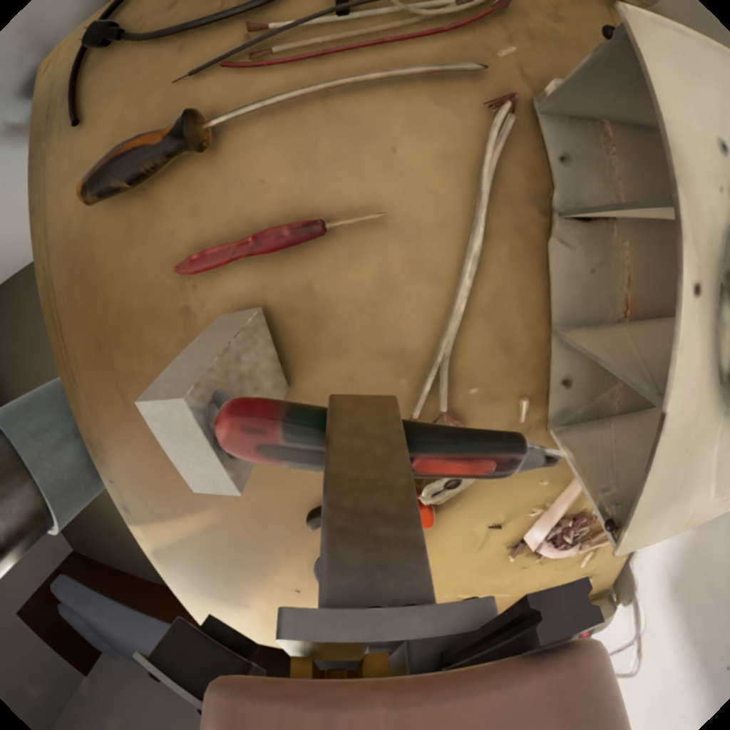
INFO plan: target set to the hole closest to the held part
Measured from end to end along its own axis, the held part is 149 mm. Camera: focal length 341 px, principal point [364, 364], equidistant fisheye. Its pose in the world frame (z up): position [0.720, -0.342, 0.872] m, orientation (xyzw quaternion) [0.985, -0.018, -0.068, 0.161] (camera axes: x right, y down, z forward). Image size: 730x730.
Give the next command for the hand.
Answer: Tilt the held part's rear end 11° toward the top of the picture and 10° to the near side, pivoting on its leading end. Move the held part 7.9 mm to the far side. Then guide it straight in.
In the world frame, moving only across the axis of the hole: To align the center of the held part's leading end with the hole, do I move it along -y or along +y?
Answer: -y
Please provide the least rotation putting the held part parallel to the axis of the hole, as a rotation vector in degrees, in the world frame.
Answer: [0, -4, 14]
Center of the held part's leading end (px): [222, 425]
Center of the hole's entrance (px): [227, 424]
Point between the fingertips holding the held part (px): [360, 433]
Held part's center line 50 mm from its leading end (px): [336, 441]
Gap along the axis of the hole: 2.6 mm
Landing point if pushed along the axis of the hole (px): [217, 425]
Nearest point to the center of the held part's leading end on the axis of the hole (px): [232, 424]
